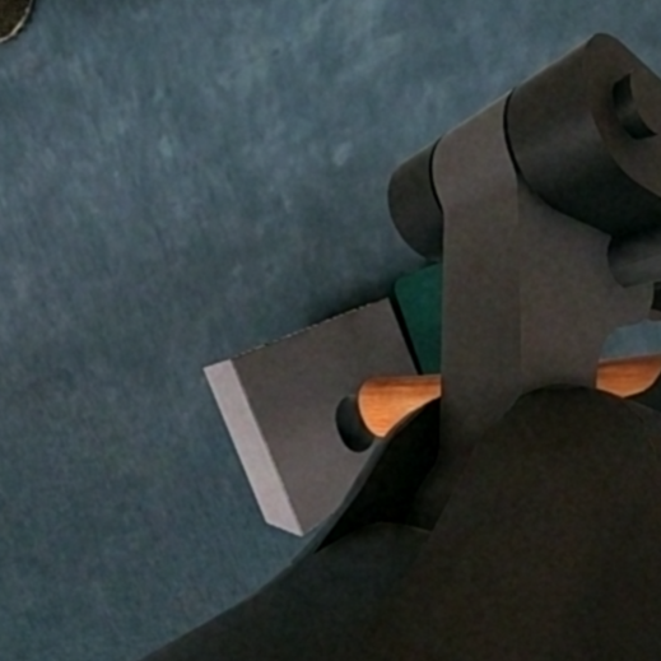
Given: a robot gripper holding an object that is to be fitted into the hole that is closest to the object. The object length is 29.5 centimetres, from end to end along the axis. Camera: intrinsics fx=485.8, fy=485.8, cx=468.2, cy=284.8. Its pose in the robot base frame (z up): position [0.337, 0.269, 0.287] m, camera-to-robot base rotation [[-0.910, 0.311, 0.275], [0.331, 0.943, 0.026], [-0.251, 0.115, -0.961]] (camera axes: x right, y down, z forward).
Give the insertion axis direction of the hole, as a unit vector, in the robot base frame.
[0.86, 0.00, -0.50]
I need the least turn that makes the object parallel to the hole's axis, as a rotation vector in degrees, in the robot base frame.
[0, 1, 1]
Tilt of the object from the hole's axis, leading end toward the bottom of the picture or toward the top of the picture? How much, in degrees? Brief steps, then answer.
Leading end at (376, 406)
20 mm back along its center line: (400, 405)
If it were straight, that would be at (399, 405)
The difference has a component of 0.4 px toward the bottom of the picture
At about 2.24 px/mm, that's 0.4 / 2.24 = 0.2 mm
Its rear end leans asin(0.2 / 20) = 1° that way, so its leading end points toward the top of the picture
Answer: 1° up
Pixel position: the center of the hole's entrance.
(356, 423)
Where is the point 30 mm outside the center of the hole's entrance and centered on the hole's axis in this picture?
(387, 423)
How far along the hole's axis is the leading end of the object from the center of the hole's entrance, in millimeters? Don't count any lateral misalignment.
19.1 mm
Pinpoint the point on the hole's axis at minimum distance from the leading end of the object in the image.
(375, 423)
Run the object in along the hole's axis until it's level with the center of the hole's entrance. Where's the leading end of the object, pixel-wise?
(357, 407)
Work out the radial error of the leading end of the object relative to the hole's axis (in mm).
7.8
